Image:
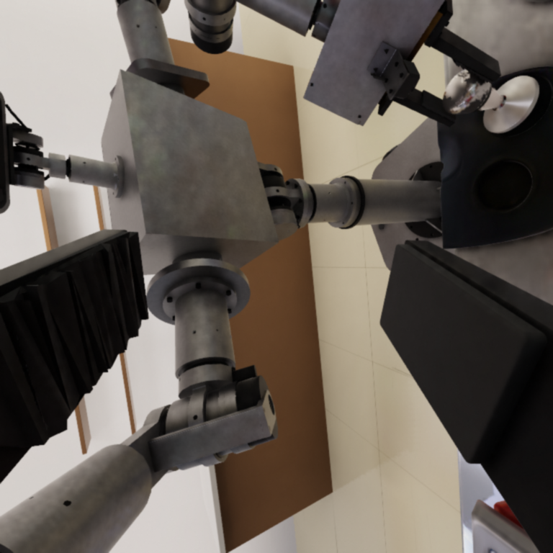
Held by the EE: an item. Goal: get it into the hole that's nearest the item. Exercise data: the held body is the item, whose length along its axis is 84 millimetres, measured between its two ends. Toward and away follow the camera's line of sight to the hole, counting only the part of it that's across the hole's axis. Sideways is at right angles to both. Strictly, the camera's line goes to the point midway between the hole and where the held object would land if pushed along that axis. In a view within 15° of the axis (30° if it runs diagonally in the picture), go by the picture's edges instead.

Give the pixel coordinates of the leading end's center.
(510, 106)
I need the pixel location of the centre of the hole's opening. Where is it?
(515, 106)
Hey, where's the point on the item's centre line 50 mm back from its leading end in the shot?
(478, 96)
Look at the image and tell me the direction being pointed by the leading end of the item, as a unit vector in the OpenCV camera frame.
[0.96, 0.04, 0.27]
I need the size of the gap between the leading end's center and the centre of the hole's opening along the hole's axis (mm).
9.0 mm
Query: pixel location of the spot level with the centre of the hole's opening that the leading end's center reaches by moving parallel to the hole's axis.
(514, 107)
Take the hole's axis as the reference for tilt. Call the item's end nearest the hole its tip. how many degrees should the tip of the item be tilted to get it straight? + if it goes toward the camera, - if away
-14°
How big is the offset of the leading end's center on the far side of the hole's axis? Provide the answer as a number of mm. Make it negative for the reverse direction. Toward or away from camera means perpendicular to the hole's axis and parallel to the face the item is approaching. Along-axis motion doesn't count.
0.0
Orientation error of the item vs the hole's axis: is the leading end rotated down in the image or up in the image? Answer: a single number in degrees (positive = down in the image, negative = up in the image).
1
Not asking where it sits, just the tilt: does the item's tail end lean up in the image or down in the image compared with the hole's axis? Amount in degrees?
up, 1°
